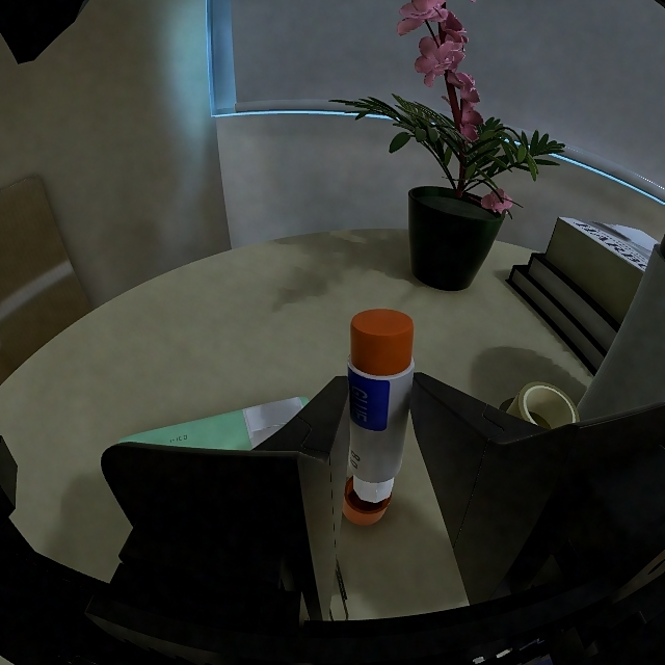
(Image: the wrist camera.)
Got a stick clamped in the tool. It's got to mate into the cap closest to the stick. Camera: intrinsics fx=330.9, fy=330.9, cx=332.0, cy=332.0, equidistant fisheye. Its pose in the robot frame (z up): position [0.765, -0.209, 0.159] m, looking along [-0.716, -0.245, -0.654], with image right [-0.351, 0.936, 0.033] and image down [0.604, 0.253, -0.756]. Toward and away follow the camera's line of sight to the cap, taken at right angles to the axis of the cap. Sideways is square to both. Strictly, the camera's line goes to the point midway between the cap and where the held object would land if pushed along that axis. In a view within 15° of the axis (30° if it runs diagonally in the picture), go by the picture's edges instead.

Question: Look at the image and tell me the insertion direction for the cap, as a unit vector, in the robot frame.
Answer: [0.00, 0.00, -1.00]

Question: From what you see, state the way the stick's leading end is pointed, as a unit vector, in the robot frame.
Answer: [0.19, 0.15, -0.97]

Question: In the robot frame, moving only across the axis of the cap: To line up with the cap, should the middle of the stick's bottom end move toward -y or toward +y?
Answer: -y

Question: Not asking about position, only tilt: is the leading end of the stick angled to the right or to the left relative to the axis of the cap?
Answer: Right

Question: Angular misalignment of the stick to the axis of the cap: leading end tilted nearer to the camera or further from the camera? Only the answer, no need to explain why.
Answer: Nearer
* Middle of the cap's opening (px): (367,492)
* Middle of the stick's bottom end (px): (373,486)
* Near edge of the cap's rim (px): (361,510)
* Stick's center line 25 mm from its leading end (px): (376,448)
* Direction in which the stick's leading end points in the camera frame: [0.04, 0.89, 0.46]
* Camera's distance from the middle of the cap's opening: 15.2 cm
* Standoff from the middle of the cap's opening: 6.4 mm
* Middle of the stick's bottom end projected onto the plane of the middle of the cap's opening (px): (371,492)
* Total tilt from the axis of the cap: 14°
